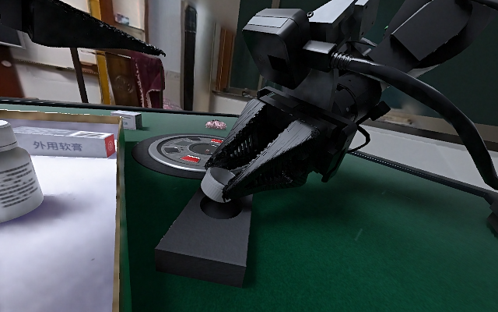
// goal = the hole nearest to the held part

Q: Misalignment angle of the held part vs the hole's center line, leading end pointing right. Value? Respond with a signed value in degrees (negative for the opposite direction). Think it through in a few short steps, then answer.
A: Leading end at (216,190)
10 mm back along its center line: (221,181)
If it were straight, that would be at (217,180)
The difference has a component of 4.2 px right
At about 1.18 px/mm, that's 4.2 / 1.18 = 3.6 mm
Its rear end leans asin(3.6 / 10) = 21° that way, so its leading end points left
=> -21
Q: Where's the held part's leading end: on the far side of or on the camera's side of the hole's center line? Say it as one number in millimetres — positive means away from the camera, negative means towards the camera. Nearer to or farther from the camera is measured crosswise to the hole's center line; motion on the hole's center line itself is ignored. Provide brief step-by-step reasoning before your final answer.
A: Leading end at (216,190), hole at (222,203)
Gap along the axis ≈ 7.5 mm
Pushed straight in, it lands at (215,197)
Its miss has a component of 5.7 px away from the camera
Scale that way ≈ 0.72 px/mm
Offset = 5.7 / 0.72 = 7.9 mm
=> +7.9
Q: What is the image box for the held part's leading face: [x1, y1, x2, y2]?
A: [200, 179, 231, 203]
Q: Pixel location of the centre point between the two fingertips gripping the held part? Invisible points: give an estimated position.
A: (215,182)
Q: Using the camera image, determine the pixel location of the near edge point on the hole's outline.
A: (220,219)
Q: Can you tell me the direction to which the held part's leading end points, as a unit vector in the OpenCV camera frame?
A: [-0.50, 0.82, 0.27]
